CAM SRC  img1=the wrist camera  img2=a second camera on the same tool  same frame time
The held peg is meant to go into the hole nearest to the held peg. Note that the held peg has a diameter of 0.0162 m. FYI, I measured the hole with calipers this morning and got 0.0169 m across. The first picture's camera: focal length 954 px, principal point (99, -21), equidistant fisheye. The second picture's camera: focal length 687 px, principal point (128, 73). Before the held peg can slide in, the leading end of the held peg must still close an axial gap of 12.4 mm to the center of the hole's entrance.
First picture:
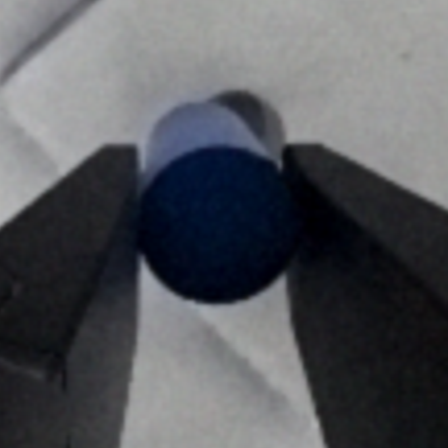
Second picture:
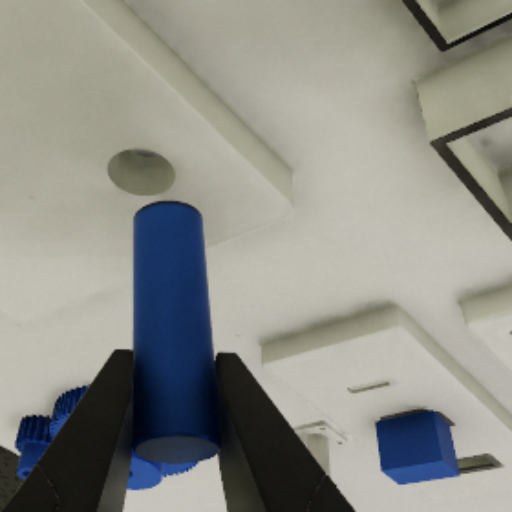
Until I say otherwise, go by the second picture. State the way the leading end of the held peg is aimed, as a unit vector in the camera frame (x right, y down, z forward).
[0.01, -0.70, 0.71]

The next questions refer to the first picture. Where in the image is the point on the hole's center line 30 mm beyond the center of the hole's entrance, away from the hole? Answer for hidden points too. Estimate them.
(282, 189)

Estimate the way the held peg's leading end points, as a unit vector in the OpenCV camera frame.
[0.07, 0.04, 1.00]

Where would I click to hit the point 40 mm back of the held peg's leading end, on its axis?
(214, 209)

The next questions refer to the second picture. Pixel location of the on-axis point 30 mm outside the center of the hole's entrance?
(122, 278)

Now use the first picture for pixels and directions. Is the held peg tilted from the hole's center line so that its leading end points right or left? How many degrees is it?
right, 7.9 deg

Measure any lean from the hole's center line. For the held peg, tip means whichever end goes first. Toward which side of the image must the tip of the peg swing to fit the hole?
Left

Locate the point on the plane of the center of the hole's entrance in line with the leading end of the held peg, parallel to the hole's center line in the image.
(186, 138)

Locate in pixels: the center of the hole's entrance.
(235, 142)

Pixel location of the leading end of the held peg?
(200, 155)

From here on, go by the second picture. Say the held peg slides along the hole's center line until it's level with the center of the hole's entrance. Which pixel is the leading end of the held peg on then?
(172, 179)

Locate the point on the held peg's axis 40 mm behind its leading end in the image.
(174, 397)

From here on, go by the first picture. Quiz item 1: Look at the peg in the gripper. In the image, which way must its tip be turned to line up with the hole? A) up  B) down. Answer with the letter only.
A

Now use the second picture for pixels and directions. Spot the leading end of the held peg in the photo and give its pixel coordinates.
(167, 219)

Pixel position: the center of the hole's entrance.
(140, 173)

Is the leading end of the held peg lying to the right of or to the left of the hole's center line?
right

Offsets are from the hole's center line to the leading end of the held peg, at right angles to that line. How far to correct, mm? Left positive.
8.0 mm

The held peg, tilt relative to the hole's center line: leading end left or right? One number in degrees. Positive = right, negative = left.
-8.3
